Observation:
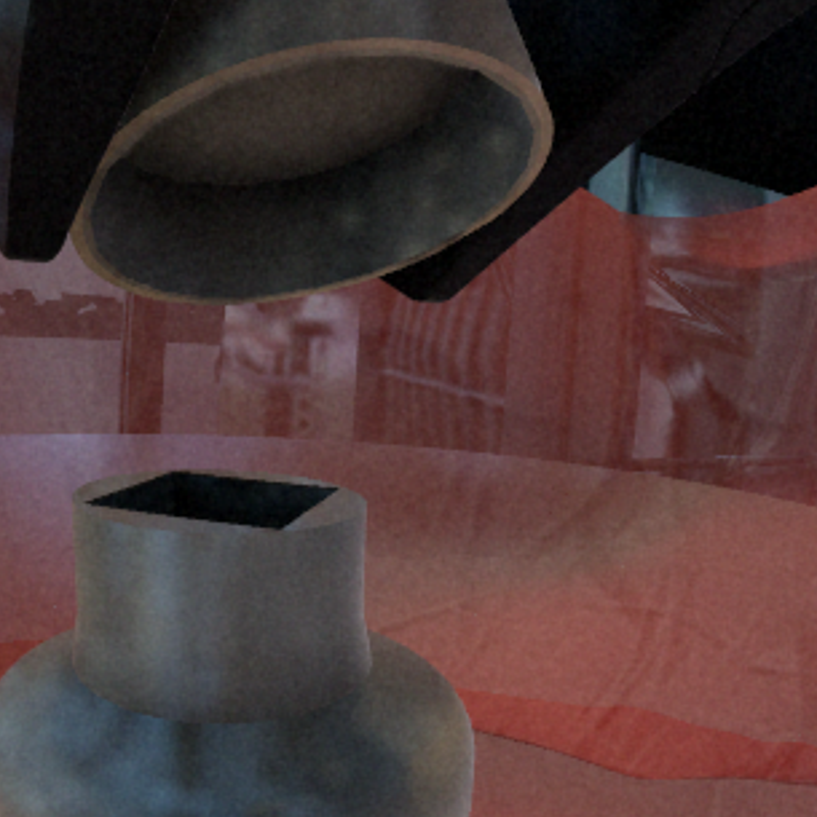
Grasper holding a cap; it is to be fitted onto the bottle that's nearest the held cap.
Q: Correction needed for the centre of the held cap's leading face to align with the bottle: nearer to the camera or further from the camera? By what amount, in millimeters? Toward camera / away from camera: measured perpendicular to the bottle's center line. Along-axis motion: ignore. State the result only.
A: Further, 18.5 mm
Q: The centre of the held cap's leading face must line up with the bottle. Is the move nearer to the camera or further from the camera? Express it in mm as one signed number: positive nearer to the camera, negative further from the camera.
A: -18.5
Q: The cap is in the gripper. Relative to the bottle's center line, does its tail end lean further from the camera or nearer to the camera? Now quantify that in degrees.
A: Further, 21°
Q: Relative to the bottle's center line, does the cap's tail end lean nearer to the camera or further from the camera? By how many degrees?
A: Further, 21°
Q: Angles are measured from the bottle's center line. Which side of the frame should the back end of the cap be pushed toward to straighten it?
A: Right
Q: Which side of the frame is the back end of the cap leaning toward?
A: Left
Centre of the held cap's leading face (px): x=316, y=201
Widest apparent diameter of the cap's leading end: 496 px
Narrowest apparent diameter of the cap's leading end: 244 px
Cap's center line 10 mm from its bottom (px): x=294, y=102
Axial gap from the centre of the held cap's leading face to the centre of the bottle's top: 27.9 mm
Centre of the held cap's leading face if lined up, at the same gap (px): x=231, y=224
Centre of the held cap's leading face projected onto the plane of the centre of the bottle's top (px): x=299, y=544
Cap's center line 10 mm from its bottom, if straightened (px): x=328, y=83
